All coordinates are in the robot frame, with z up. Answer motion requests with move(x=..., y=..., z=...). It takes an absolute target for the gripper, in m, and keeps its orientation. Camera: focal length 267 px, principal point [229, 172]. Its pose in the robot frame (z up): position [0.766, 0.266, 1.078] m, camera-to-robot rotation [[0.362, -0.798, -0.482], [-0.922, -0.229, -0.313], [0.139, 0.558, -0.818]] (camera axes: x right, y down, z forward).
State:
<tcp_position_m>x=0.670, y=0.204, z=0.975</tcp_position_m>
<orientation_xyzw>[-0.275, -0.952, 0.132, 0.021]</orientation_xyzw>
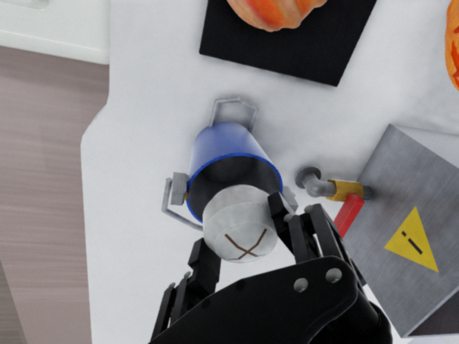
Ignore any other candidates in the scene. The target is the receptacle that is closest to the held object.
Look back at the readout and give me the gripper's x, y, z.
x=0.670, y=0.204, z=0.975
